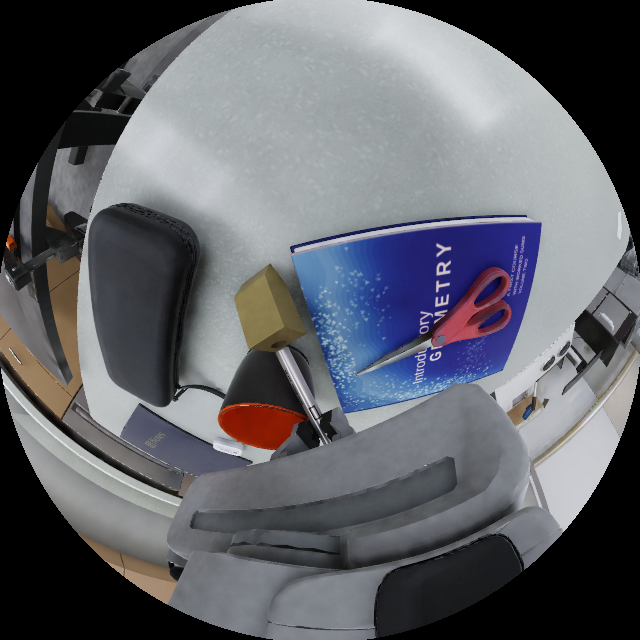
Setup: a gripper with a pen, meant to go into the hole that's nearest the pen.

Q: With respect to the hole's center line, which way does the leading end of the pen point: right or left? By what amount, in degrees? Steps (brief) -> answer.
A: Leading end at (281, 349)
50 mm back along its center line: (311, 407)
If it were straight, that would be at (306, 410)
The difference has a component of 5.5 px right
At about 1.36 px/mm, that's 5.5 / 1.36 = 4.0 mm
Its rear end leans asin(4.0 / 50) = 5° that way, so its leading end points left
=> 5 degrees left
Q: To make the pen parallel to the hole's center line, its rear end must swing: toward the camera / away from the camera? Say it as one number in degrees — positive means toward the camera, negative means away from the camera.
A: 10
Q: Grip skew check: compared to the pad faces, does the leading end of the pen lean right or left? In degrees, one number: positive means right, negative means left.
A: -1
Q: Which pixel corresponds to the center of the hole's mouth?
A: (278, 344)
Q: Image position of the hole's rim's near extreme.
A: (277, 341)
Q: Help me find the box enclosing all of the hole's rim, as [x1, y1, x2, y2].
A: [270, 340, 286, 348]
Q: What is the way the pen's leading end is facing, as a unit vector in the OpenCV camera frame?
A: [-0.45, -0.87, 0.18]
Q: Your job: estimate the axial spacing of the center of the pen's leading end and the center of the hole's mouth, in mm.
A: 2.8
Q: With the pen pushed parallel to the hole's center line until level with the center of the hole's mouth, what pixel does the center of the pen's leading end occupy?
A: (280, 345)
